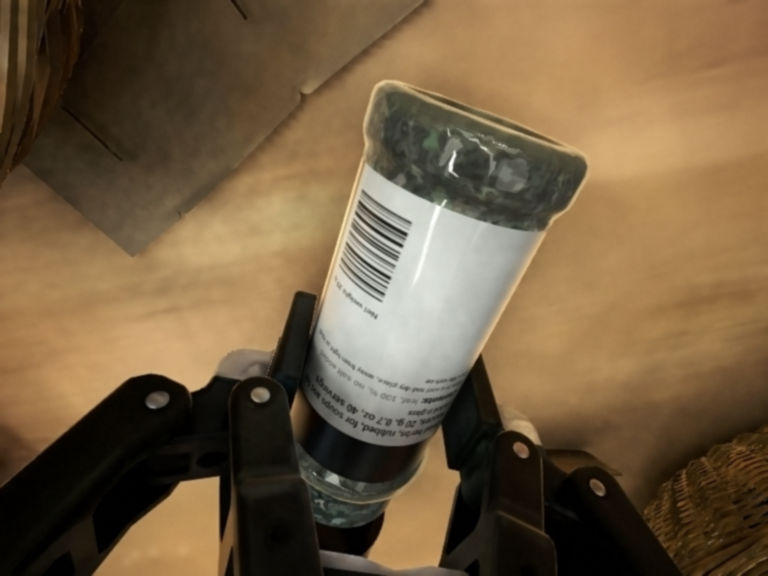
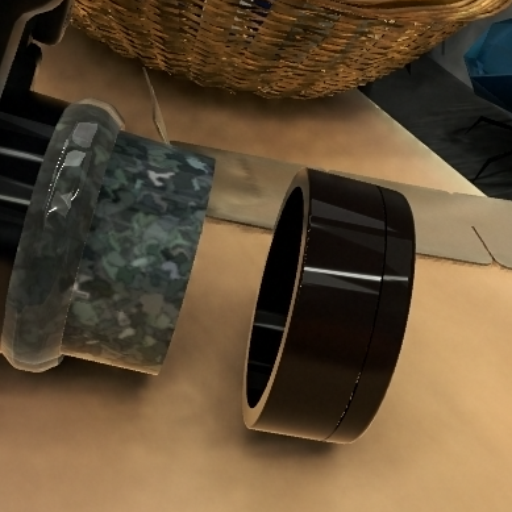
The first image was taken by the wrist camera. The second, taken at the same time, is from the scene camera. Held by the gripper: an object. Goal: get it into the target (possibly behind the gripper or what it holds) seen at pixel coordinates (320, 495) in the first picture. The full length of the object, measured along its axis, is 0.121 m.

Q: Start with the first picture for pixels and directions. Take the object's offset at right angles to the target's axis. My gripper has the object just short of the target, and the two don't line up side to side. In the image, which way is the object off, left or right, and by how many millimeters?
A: Right, 2.8 mm
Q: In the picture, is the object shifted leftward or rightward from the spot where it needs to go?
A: It's shifted rightward.
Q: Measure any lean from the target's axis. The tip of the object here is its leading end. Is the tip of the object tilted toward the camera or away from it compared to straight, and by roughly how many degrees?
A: Away from the camera, 2.4°
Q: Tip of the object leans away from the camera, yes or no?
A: Yes
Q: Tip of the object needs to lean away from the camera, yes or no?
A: No
